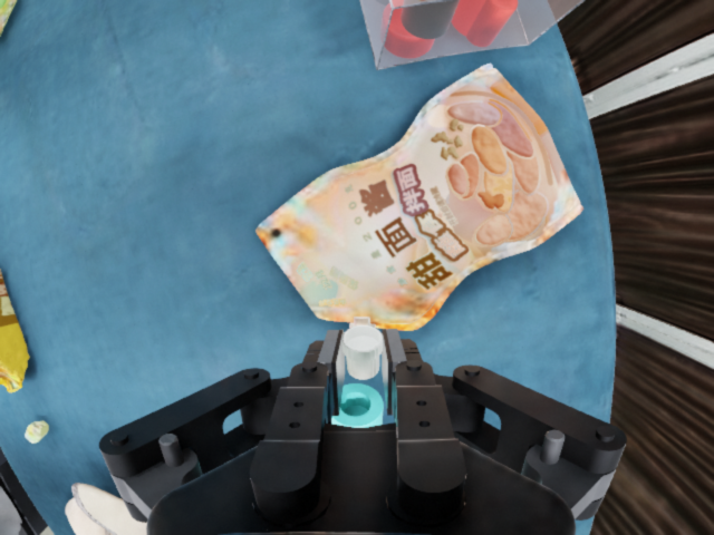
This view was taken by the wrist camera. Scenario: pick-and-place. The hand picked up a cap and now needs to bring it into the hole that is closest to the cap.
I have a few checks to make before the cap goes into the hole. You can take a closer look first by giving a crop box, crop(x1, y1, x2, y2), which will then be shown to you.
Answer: crop(300, 310, 420, 430)
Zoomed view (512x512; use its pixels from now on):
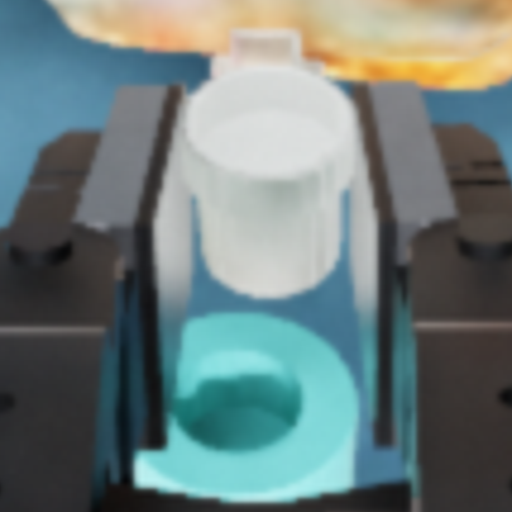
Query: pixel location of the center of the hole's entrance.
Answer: (237, 400)
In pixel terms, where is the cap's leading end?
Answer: (271, 249)
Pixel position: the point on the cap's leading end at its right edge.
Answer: (340, 246)
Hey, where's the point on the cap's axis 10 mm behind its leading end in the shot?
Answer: (269, 183)
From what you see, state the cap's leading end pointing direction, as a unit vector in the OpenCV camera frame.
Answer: [0.03, 0.86, 0.52]
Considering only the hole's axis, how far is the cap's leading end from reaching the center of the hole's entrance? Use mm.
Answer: 23.4 mm
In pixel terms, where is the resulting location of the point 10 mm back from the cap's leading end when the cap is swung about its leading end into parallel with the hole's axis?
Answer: (270, 183)
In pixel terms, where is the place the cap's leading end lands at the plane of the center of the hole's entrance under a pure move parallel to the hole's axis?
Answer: (271, 381)
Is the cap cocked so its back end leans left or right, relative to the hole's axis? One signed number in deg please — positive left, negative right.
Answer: +0.9
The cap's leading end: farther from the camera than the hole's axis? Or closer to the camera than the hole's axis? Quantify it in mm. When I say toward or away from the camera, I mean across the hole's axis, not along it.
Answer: 2.8 mm farther
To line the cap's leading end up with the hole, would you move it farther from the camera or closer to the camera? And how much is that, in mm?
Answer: 2.8 mm closer
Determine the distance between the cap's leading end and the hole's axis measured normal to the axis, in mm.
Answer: 4.9
